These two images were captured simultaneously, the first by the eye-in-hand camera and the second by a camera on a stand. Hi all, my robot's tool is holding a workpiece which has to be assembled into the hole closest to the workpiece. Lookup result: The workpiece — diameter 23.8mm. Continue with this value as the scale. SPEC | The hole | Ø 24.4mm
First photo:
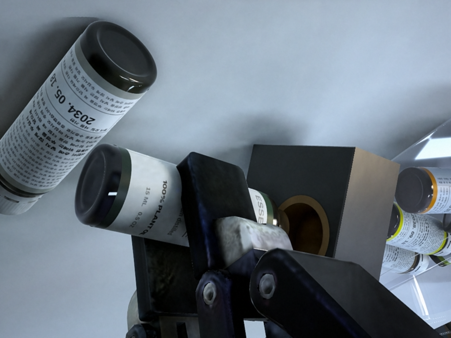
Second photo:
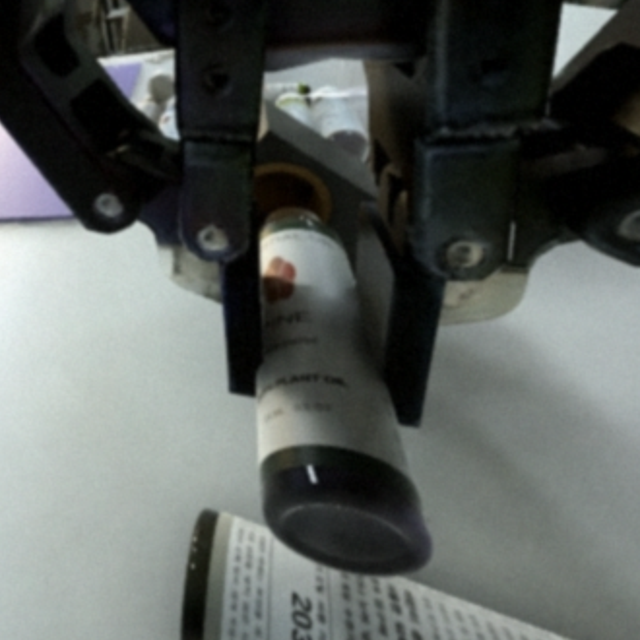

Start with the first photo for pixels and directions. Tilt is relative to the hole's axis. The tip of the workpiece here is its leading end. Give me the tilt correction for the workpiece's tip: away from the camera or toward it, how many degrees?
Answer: Away from the camera, 2°

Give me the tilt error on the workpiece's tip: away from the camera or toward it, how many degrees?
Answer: Toward the camera, 2°

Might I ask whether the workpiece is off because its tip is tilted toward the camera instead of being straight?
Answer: Yes

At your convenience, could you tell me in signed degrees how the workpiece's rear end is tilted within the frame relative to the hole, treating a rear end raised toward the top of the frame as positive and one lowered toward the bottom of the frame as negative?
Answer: +3°

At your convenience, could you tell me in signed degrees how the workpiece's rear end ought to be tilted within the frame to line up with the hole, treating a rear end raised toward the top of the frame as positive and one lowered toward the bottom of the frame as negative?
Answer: -3°

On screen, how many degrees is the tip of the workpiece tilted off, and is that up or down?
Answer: 3°, down

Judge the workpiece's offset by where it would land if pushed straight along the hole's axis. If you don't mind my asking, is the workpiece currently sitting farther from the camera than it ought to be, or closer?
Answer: farther

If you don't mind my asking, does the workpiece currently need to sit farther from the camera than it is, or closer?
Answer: closer

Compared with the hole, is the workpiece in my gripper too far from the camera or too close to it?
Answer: It's too far from the camera.
